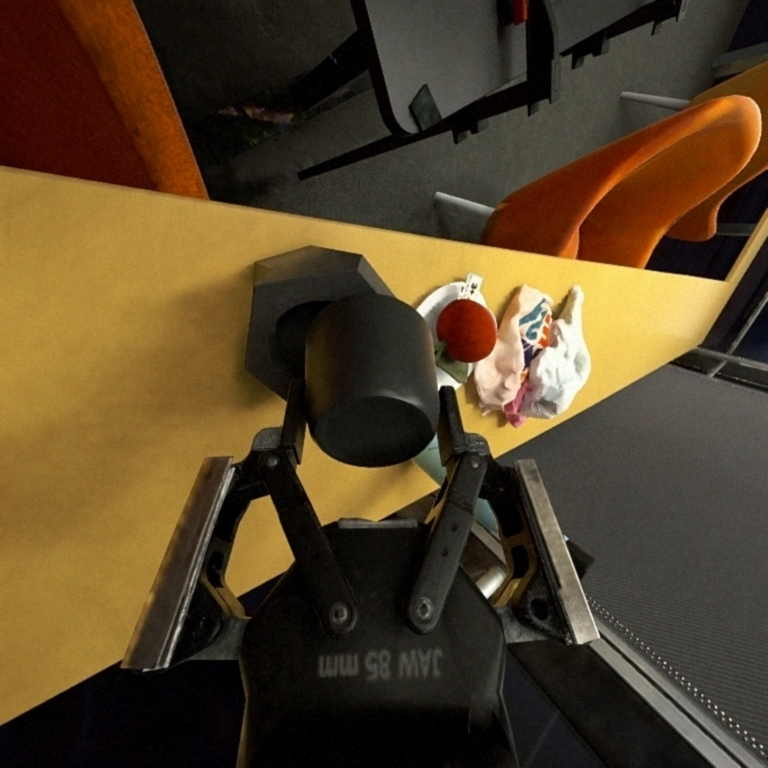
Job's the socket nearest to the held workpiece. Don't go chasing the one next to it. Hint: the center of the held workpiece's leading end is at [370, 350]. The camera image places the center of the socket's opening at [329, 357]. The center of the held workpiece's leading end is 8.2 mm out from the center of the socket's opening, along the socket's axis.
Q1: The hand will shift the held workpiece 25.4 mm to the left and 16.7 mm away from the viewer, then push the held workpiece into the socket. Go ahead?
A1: No. Swing the held workpiece's rear end 4.8° to the left and 5.7° toward the viewer, pivoting on its leading end. Then make that move, and push it straight in.
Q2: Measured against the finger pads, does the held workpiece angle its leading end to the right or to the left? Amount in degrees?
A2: right, 0.2°
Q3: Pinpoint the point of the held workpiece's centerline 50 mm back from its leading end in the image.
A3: [371, 407]
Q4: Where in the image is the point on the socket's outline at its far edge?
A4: [322, 402]
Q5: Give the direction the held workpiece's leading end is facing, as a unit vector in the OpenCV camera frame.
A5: [-0.05, -0.67, 0.74]
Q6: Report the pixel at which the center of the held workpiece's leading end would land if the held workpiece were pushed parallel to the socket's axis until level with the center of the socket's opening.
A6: [370, 344]
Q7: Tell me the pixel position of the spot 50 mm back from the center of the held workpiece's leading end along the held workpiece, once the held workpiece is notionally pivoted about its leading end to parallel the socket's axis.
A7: [366, 398]
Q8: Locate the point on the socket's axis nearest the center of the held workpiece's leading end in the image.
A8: [327, 363]
